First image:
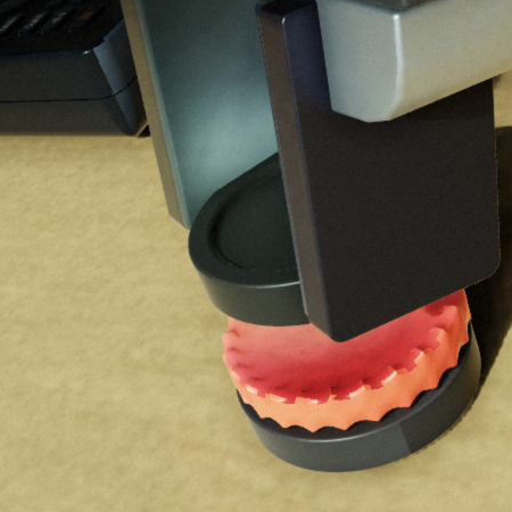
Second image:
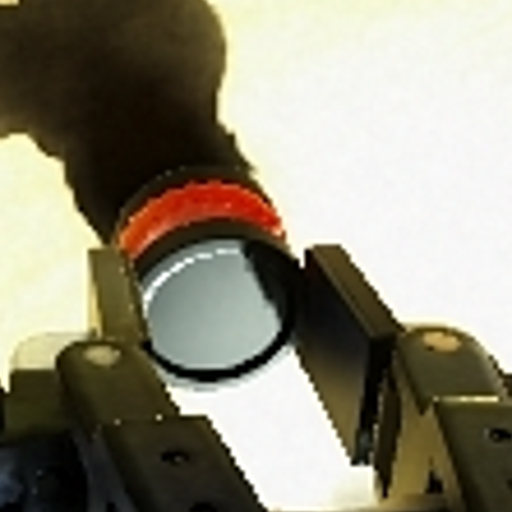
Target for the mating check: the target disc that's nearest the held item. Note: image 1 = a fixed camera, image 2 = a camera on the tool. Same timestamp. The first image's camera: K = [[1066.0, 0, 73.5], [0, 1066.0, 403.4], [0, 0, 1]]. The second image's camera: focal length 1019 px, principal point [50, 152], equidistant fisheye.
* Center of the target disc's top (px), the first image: [334, 310]
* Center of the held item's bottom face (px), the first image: [323, 243]
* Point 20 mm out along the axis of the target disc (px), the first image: [287, 189]
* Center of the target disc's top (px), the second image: [206, 274]
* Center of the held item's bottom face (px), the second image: [211, 296]
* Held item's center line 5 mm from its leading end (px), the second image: [216, 313]
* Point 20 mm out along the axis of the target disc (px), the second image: [228, 345]
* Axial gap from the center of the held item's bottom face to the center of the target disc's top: 9 mm
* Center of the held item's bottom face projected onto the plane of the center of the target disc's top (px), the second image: [202, 264]
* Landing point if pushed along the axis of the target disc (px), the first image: [344, 297]
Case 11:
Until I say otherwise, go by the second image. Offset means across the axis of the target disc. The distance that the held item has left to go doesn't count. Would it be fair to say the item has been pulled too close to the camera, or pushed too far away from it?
pulled
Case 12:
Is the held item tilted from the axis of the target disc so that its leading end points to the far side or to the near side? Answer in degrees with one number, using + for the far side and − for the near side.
2
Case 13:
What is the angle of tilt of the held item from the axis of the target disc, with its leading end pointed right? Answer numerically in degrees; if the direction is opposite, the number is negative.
1
